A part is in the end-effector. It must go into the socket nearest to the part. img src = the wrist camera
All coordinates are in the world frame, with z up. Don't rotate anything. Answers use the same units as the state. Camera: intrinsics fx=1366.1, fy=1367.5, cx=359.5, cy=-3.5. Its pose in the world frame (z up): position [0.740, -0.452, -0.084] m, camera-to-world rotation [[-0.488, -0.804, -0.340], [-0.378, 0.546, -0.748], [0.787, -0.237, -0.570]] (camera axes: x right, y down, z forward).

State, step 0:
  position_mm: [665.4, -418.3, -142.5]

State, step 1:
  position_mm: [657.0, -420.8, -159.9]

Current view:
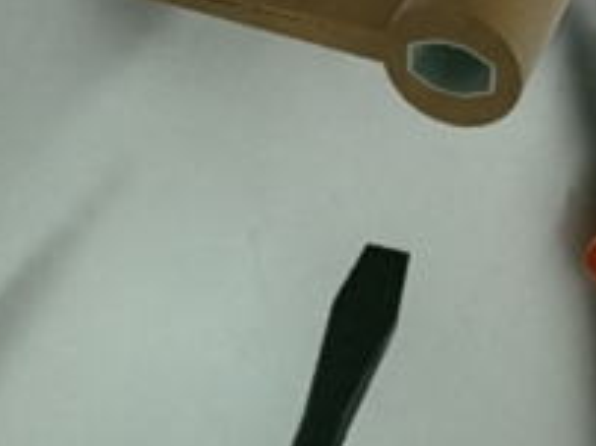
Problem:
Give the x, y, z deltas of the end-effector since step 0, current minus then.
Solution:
[-8.4, -2.5, -17.4]
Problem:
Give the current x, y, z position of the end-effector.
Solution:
[657.0, -420.8, -159.9]
